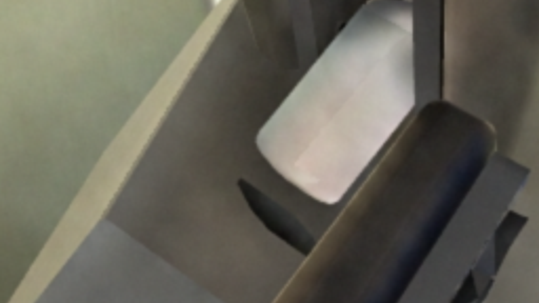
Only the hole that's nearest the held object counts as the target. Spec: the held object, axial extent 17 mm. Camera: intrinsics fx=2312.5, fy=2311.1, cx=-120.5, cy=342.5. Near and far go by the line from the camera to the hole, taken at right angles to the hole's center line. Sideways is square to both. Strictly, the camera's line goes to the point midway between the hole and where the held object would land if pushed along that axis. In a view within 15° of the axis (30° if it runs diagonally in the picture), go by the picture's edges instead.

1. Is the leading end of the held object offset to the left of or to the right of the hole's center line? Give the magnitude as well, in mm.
1.6 mm left
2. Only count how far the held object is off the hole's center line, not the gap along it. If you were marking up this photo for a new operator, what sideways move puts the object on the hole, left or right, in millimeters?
Right, 1.6 mm
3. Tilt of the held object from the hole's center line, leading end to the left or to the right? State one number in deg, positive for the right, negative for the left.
1
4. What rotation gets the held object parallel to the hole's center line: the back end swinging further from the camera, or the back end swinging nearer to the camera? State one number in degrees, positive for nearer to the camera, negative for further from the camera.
0
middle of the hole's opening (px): (281, 222)
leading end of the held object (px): (288, 178)
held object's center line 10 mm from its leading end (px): (370, 79)
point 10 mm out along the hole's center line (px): (362, 129)
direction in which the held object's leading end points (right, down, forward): [-0.41, 0.60, 0.69]
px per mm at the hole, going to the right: 14.4
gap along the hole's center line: 3.7 mm
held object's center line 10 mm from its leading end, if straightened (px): (371, 81)
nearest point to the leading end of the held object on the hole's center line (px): (310, 189)
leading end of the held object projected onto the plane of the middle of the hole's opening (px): (259, 211)
